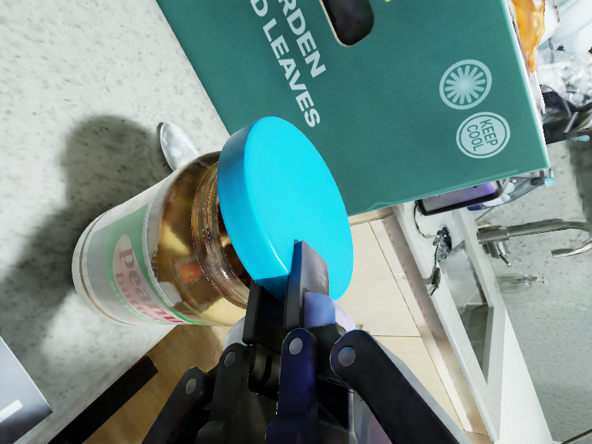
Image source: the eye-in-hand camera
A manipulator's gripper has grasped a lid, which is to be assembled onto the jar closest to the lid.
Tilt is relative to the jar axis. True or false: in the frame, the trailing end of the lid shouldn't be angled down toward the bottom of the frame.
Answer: False

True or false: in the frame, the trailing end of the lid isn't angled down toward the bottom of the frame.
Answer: True

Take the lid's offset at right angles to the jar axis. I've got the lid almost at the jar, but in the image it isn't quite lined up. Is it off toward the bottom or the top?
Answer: top

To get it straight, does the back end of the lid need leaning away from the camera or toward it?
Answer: Toward the camera

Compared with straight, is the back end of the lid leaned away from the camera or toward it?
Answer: Away from the camera

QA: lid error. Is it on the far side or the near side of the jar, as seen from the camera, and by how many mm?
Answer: Near side, 6.6 mm
